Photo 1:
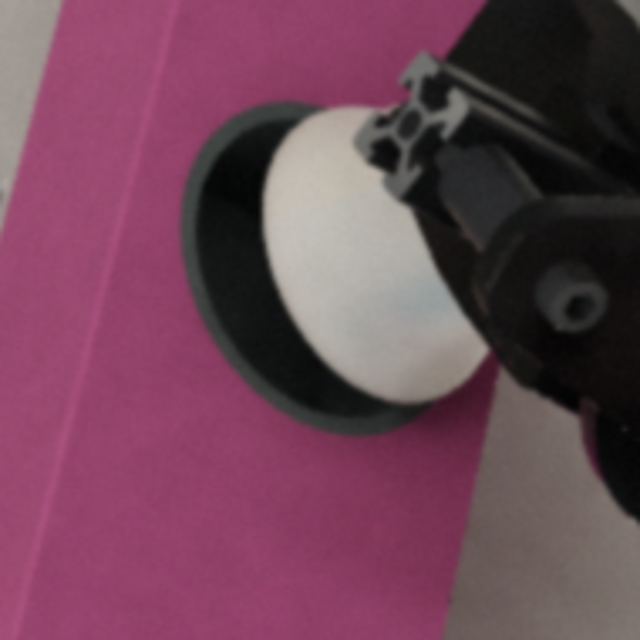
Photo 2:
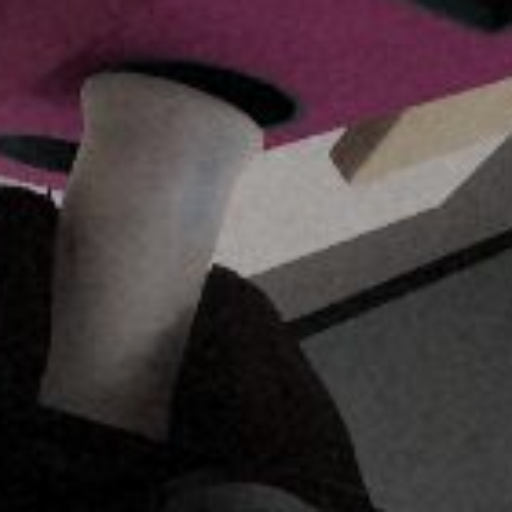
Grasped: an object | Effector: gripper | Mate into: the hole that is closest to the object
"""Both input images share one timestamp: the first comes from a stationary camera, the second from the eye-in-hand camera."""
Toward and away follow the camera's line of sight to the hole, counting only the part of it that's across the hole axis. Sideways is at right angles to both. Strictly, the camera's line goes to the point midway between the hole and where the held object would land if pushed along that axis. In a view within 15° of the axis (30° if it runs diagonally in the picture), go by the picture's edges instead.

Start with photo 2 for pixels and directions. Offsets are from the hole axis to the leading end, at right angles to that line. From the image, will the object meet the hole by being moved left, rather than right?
No
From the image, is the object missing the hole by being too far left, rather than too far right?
Yes
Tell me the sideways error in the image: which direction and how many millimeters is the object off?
Left, 4 mm
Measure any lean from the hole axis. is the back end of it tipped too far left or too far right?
left
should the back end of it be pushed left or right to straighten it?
right
